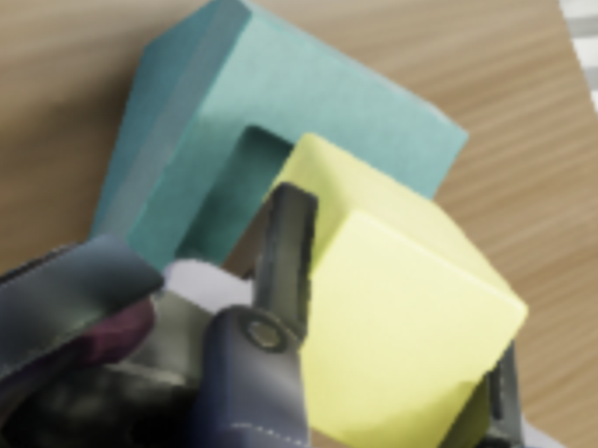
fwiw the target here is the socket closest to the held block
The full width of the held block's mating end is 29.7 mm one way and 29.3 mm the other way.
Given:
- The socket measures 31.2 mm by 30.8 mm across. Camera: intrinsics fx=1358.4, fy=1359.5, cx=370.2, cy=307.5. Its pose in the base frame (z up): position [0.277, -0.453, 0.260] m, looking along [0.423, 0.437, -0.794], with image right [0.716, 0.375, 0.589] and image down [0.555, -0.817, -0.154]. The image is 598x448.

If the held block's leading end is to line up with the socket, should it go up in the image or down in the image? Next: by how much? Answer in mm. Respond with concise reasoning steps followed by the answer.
Leading end at [333, 241], socket at [278, 226]
Gap along the axis ≈ 25.2 mm
Pushed straight in, it lands at [304, 199]
Its miss has a component of 24.7 px up in the image
Scale that way ≈ 4.91 px/mm
Offset = 24.7 / 4.91 = 5.0 mm
=> down, 5.0 mm
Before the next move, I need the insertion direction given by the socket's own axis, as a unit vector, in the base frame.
[0.00, 0.60, -0.80]
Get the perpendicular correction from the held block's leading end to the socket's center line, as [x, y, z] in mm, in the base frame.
[-0.5, -5.8, -4.4]
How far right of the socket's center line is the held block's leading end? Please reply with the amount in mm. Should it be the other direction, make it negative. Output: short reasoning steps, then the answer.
Leading end at [333, 241], socket at [278, 226]
Gap along the axis ≈ 25.2 mm
Pushed straight in, it lands at [304, 199]
Its miss has a component of 27.0 px right
Scale that way ≈ 5.08 px/mm
Offset = 27.0 / 5.08 = 5.3 mm
=> 5.3
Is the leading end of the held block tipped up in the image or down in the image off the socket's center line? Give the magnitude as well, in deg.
down, 5°
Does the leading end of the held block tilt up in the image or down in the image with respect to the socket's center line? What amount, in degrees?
down, 5°
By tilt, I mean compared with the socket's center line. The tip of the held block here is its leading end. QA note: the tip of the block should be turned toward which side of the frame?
Left
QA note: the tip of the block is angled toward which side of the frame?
Right
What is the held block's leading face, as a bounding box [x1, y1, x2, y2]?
[219, 128, 446, 348]
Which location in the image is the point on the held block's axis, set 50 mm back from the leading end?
[375, 329]
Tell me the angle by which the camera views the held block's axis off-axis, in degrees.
16°
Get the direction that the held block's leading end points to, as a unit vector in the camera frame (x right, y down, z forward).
[-0.15, -0.30, 0.94]
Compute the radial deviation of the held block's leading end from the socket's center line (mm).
7.3 mm
